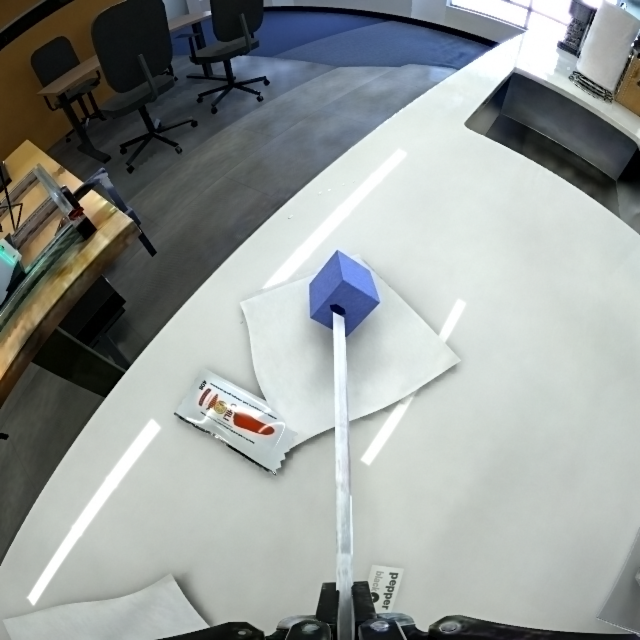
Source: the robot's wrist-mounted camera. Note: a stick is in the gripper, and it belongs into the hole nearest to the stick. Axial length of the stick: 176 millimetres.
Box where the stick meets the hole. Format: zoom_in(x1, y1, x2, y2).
zoom_in(290, 270, 390, 370)
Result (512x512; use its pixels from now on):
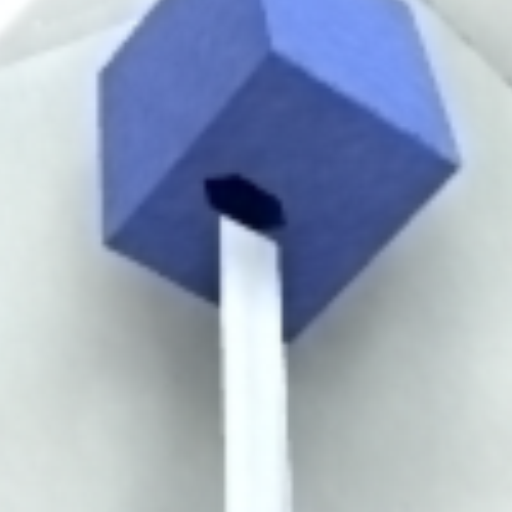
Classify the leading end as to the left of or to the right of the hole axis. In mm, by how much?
Left, 0.1 mm
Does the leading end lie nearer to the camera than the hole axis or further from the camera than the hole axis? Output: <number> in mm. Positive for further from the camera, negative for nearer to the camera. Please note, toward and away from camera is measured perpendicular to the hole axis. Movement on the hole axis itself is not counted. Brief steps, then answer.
Leading end at (248, 230), hole at (245, 203)
Gap along the axis ≈ 8.4 mm
Pushed straight in, it lands at (242, 188)
Its miss has a component of 14.8 px nearer to the camera
Scale that way ≈ 6.56 px/mm
Offset = 14.8 / 6.56 = 2.3 mm
Final answer: -2.3
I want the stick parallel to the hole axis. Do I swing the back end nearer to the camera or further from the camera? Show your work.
Leading end at (248, 230)
30 mm back along its center line: (256, 429)
If it were straight, that would be at (272, 403)
The difference has a component of 25.9 px further from the camera
At about 6.82 px/mm, that's 25.9 / 6.82 = 3.8 mm
Its back end leans asin(3.8 / 30) = 7° that way, so its leading end points nearer to the camera
Final answer: Nearer
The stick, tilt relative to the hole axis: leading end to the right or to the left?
Right
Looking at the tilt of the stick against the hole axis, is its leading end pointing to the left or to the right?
Right
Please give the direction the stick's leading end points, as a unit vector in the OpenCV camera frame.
[0.01, -0.72, 0.70]
